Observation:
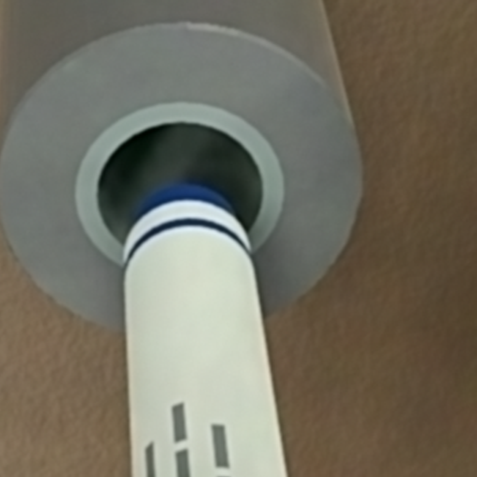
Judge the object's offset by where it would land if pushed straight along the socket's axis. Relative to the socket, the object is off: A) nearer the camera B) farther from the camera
B
